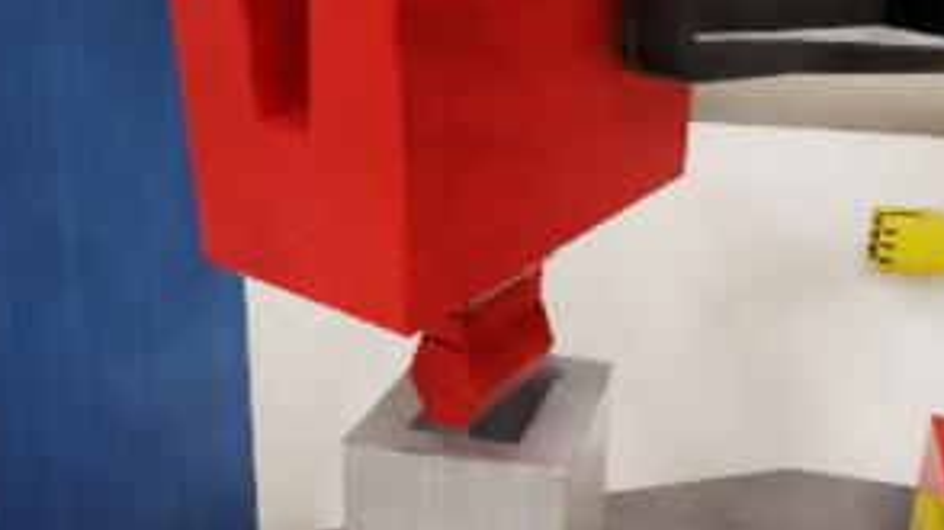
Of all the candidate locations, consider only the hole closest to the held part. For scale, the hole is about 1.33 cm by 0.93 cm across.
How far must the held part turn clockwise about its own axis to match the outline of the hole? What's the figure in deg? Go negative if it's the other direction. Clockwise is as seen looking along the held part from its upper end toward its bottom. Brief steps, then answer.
Across its bottom, its midline runs from (463, 386) to (507, 404)
Matched to the hole, that would run from (458, 391) to (511, 398)
So it's rolled about 20° clockwise
Answer: -20
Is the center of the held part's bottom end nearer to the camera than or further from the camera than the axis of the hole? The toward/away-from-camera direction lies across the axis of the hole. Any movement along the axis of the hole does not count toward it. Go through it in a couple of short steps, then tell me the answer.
Bottom at (484, 395), hole at (492, 396)
Gap along the axis ≈ 1.9 mm
Pushed straight in, it lands at (484, 412)
Its miss has a component of 15.7 px nearer to the camera
Scale that way ≈ 5.16 px/mm
Offset = 15.7 / 5.16 = 3.0 mm
Answer: Nearer
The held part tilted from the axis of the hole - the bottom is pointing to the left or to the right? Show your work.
Bottom at (484, 395)
30 mm back along its center line: (482, 99)
If it were straight, that would be at (495, 93)
The difference has a component of 12.1 px to the left
At about 11.94 px/mm, that's 12.1 / 11.94 = 1.0 mm
Its upper end leans asin(1.0 / 30) = 2° that way, so its bottom points to the right
Answer: Right
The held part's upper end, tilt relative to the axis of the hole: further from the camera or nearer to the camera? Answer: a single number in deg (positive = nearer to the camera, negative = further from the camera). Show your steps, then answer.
Bottom at (484, 395)
30 mm back along its center line: (482, 99)
If it were straight, that would be at (495, 93)
The difference has a component of 5.7 px nearer to the camera
At about 2.41 px/mm, that's 5.7 / 2.41 = 2.4 mm
Its upper end leans asin(2.4 / 30) = 5° that way, so its bottom points further from the camera
Answer: +5
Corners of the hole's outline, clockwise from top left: (467, 357), (561, 371), (521, 442), (413, 426)
